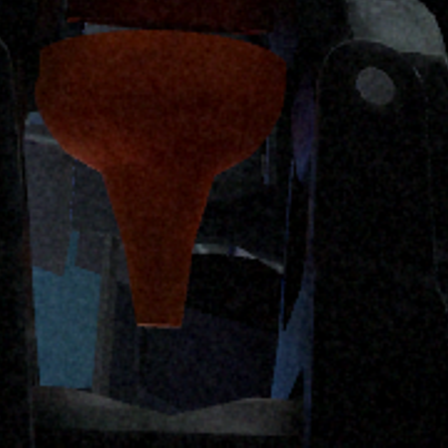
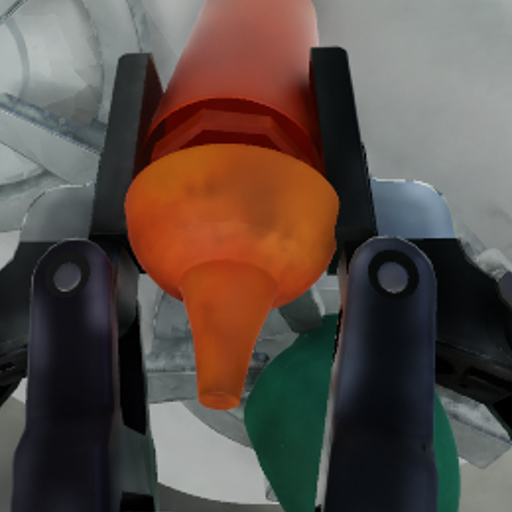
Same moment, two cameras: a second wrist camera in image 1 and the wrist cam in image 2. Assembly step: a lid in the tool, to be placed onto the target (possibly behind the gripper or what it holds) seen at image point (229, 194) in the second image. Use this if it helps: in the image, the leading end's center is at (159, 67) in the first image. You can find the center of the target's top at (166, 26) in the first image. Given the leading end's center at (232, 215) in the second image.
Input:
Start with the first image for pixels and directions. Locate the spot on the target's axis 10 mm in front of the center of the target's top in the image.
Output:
(161, 104)

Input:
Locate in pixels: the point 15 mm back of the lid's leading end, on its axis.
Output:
(154, 190)

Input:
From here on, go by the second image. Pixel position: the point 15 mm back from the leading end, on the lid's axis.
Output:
(230, 299)

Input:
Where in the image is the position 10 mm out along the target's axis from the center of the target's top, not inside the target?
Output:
(227, 232)

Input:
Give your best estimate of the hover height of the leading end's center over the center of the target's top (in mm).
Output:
5.4 mm

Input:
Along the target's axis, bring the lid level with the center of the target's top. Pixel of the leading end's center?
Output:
(233, 195)

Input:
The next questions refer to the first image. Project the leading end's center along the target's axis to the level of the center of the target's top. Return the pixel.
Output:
(162, 26)

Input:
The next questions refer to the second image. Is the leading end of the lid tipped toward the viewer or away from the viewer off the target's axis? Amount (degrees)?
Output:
toward, 16°

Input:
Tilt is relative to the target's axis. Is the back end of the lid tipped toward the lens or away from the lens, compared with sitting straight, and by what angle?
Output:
Away from the lens, 16°

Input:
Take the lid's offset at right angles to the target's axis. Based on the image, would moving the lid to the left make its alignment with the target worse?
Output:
No

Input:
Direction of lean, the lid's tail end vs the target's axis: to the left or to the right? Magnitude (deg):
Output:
right, 1°

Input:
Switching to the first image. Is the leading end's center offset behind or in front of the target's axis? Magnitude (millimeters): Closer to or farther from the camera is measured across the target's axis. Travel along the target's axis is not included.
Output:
in front, 0.3 mm

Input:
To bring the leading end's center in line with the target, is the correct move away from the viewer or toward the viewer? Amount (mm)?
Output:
away, 0.3 mm
